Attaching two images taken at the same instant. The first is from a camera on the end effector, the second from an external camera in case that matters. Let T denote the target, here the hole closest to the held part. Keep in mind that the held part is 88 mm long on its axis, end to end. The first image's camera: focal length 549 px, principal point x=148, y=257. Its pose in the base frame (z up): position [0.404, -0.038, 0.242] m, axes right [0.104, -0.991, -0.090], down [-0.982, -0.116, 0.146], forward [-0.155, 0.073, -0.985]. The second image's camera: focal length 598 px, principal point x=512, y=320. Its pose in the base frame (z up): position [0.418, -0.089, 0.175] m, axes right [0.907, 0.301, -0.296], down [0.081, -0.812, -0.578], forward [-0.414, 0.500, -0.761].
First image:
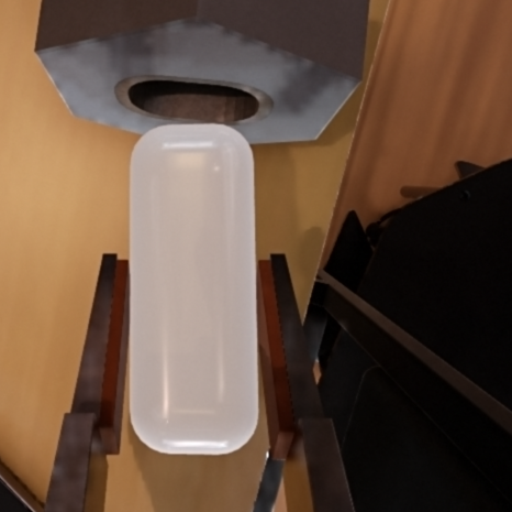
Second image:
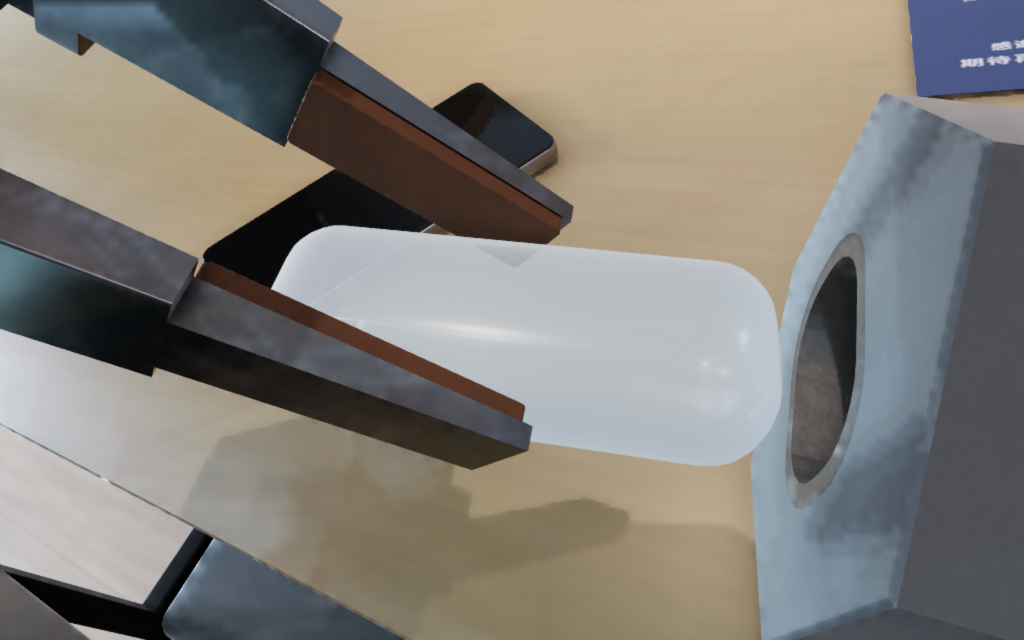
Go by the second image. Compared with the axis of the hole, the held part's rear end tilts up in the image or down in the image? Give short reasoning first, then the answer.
Leading end at x=774, y=369
50 mm back along its center line: x=477, y=334
If it were straight, that would be at x=487, y=306
The difference has a component of 28.5 px down in the image
At about 5.55 px/mm, that's 28.5 / 5.55 = 5.1 mm
Its rear end leans asin(5.1 / 50) = 6° that way, so its leading end points up in the image
Answer: down

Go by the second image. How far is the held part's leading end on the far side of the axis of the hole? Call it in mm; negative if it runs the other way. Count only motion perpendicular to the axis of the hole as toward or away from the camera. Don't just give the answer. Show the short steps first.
The second image: leading end at x=774, y=369, hole at x=821, y=367
The first image: leading end at x=190, y=128, hole at x=192, y=102
Let g be the gap along the axis, d the offset away from the second image's camera, and s the offset downward in the second image
s ≈ 1.9 mm
In the second image it looks 6.7 mm out along the axis: 0.97 g + 0.25 d = 6.7
In the first image it looks 0.3 mm across the axis (right is positive): -0.51 d + 0.86 s = 0.3
Solving: g = 6.2 mm, d = 2.6 mm
Answer: 2.6

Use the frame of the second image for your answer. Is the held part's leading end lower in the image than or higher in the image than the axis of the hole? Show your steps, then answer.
Leading end at x=774, y=369, hole at x=821, y=367
Gap along the axis ≈ 6.2 mm
Pushed straight in, it lands at x=814, y=378
Its miss has a component of 11.6 px down in the image
Scale that way ≈ 6.27 px/mm
Offset = 11.6 / 6.27 = 1.9 mm
Answer: lower

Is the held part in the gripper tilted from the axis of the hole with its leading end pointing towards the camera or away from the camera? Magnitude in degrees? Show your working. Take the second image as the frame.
If it were straight, the held part would be seen about 79° from end-on
It's seen about 75° from end-on
Its rear end leans 79 - 75 = 4° towards the camera, so its leading end points away from the camera
Answer: 4° away
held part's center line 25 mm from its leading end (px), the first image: x=191, y=216
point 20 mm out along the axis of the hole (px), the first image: x=184, y=173
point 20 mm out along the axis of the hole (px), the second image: x=691, y=339
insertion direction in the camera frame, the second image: [0.95, 0.21, -0.23]
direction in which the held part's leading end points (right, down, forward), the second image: [0.98, 0.11, -0.16]
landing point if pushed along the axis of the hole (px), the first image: x=193, y=106

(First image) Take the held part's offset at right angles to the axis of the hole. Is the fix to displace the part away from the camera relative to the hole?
No

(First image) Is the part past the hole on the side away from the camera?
Yes
